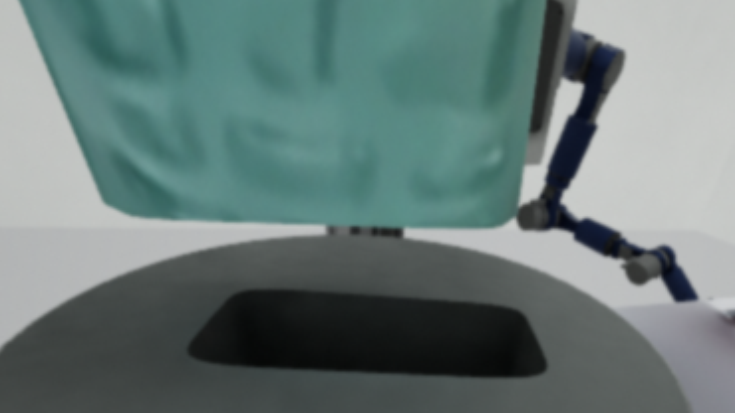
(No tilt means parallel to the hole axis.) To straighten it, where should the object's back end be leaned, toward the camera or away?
It should be leaned away from the camera.
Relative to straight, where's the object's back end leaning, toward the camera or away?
It's leaning toward the camera.
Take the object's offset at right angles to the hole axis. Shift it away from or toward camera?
Toward
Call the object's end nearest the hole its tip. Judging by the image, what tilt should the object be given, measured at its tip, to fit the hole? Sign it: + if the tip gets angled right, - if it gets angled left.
-4°
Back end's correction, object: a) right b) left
a
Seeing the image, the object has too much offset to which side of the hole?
The left
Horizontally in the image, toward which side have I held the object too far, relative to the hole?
The left.
